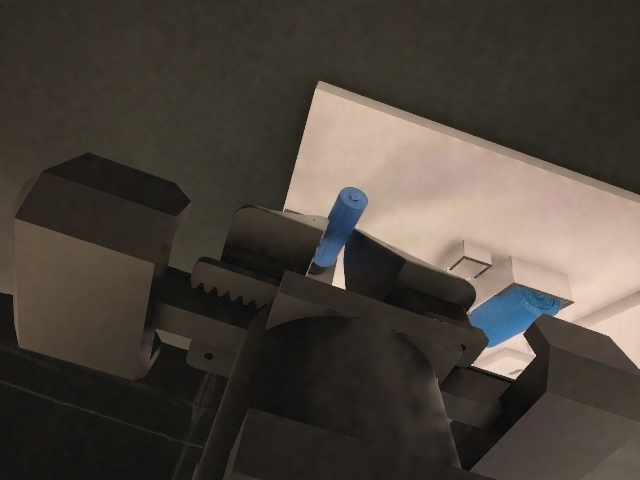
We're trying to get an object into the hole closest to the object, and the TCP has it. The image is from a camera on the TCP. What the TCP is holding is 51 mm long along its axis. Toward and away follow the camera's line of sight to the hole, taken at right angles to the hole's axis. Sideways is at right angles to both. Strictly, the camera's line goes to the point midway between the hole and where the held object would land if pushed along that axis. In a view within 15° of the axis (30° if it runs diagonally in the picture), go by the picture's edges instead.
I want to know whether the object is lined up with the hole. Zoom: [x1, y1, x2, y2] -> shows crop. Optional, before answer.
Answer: [270, 210, 380, 320]
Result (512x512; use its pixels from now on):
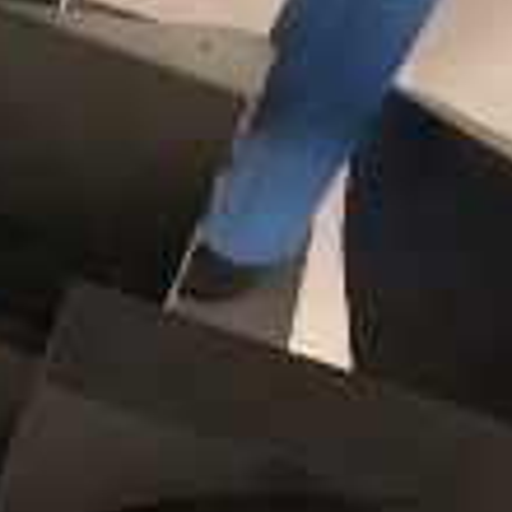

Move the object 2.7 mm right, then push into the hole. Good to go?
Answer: Not yet. That move goes the wrong way. Swing the object's rear end 5 deg towards the camera, pivoting on its leading end. Move the object 2.7 mm left. Then slide it straight in.

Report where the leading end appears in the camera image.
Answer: [243, 219]

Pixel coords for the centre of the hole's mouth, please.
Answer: [206, 245]

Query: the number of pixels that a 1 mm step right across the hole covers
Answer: 7.9

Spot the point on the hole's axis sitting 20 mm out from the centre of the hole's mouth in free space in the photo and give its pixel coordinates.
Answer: [247, 161]

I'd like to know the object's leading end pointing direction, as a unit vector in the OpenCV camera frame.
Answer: [-0.30, 0.60, 0.74]

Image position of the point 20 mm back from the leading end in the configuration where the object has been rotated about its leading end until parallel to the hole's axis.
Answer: [288, 130]

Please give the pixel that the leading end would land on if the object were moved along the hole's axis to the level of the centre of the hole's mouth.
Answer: [226, 252]
